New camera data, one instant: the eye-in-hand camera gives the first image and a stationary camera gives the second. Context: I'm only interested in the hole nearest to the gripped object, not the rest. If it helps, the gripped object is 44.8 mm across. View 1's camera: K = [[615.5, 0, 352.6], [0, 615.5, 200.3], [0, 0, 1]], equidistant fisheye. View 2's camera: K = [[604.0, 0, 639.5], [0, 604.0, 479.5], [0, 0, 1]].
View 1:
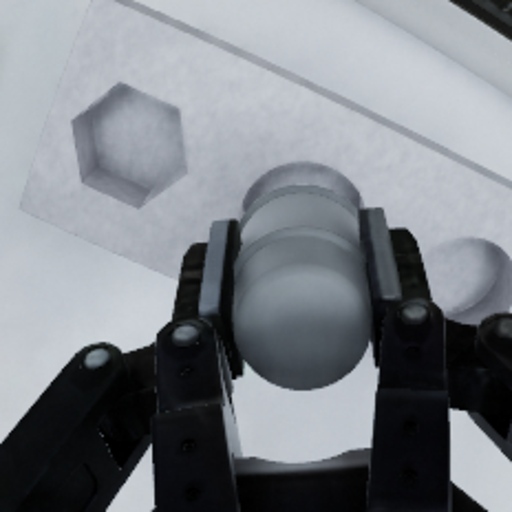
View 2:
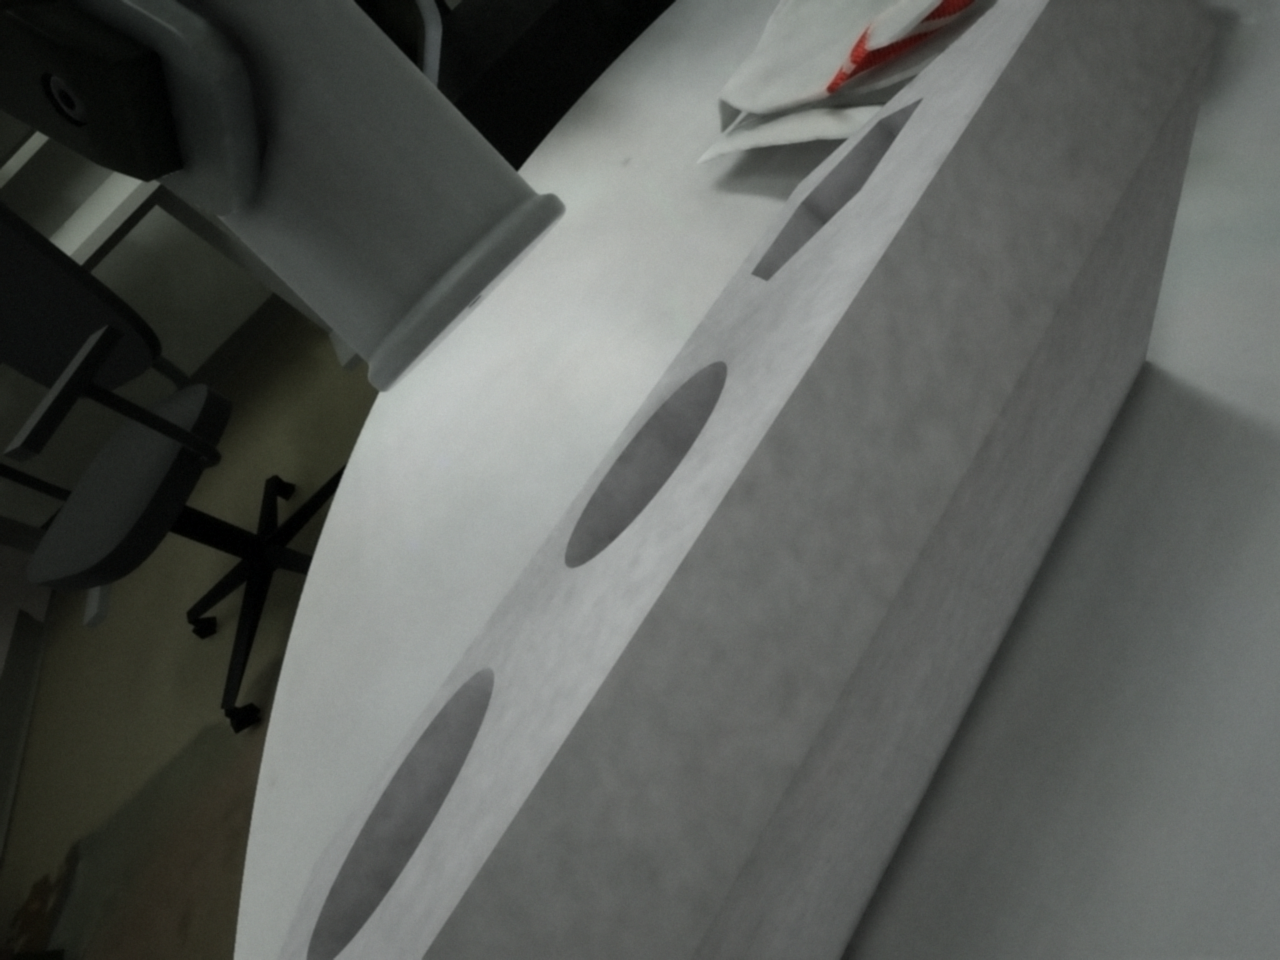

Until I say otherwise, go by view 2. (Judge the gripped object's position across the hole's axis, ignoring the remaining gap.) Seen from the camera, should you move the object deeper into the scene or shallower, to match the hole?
Deeper

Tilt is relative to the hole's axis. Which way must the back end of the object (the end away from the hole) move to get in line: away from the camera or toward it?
Away from the camera

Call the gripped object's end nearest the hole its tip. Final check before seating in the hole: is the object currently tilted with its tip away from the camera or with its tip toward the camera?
It is tilted with its tip 8° away from the camera.

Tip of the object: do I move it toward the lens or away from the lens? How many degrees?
Toward the lens, 8°

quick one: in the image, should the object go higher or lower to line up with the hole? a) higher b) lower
b

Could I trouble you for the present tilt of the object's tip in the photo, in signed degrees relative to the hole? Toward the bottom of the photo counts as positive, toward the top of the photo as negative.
+8°

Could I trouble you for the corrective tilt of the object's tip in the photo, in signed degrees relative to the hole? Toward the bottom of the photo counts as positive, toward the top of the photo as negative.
-8°

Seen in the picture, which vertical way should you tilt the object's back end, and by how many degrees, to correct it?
Down, 8°
